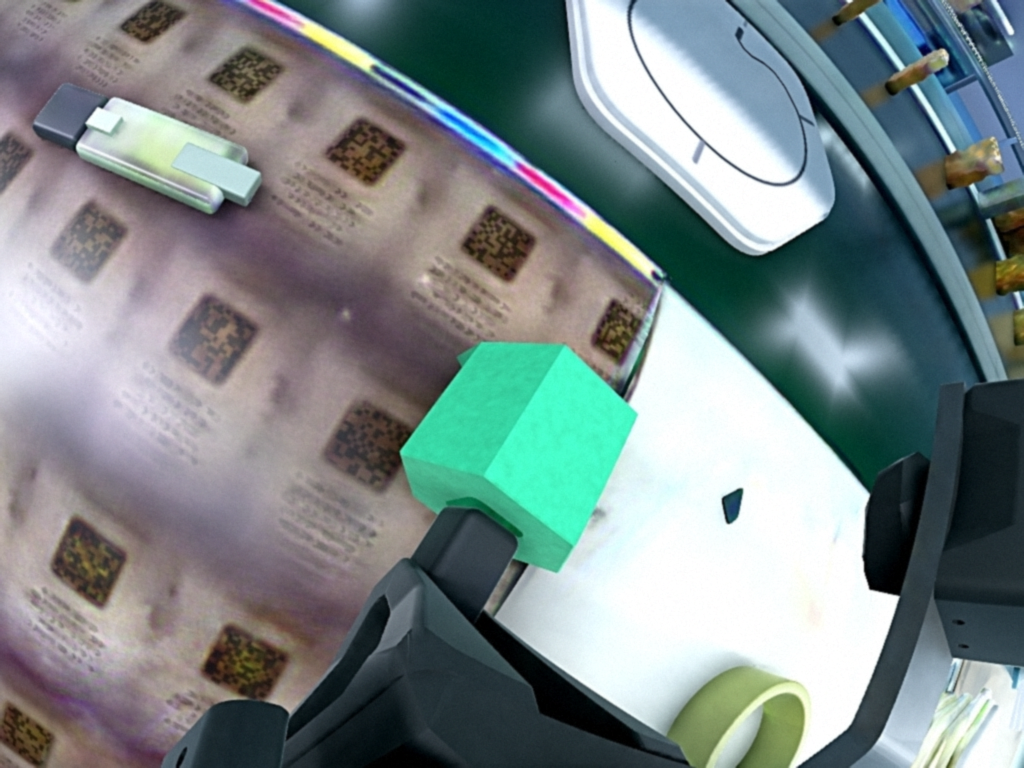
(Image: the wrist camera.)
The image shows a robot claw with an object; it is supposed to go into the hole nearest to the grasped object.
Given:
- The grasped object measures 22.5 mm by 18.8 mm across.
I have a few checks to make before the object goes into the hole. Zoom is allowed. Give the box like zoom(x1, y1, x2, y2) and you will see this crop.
zoom(400, 470, 570, 640)
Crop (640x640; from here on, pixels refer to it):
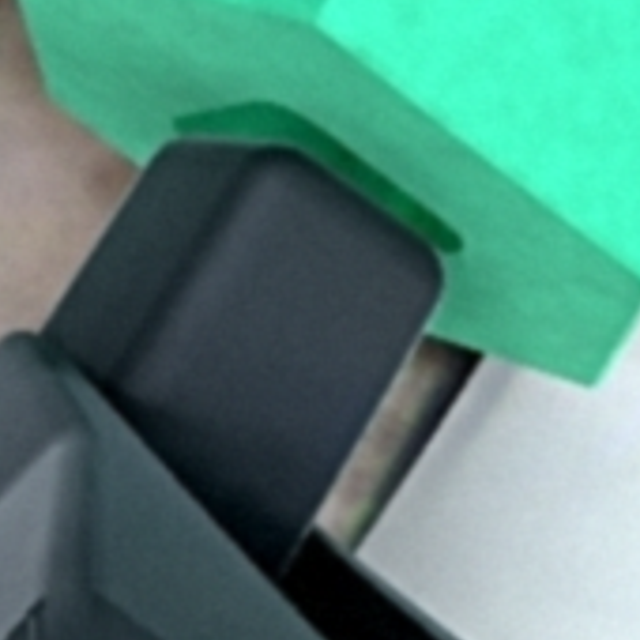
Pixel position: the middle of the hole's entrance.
(312, 184)
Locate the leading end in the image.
(316, 186)
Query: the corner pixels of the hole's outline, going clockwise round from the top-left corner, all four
(157, 121), (279, 95), (485, 251), (339, 258)
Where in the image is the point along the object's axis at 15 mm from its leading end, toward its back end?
(212, 357)
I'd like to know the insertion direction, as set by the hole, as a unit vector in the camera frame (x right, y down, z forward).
[0.47, -0.71, 0.52]
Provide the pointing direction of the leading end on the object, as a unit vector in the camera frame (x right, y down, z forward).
[0.48, -0.75, 0.45]
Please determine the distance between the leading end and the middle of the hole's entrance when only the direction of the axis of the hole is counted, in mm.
1 mm
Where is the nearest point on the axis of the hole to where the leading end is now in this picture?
(304, 197)
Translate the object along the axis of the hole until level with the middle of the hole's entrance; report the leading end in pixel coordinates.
(324, 172)
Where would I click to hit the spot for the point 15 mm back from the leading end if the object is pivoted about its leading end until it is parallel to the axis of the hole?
(213, 355)
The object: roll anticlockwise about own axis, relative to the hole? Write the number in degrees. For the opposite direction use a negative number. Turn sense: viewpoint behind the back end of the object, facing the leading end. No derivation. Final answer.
-4
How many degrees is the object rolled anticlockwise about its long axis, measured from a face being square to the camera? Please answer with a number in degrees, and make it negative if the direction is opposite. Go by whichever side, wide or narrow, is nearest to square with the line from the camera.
-25
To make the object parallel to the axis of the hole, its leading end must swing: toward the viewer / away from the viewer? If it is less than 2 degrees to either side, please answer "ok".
Away
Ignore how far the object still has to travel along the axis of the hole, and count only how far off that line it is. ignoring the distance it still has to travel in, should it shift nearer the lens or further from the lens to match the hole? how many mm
further from the lens, 4 mm
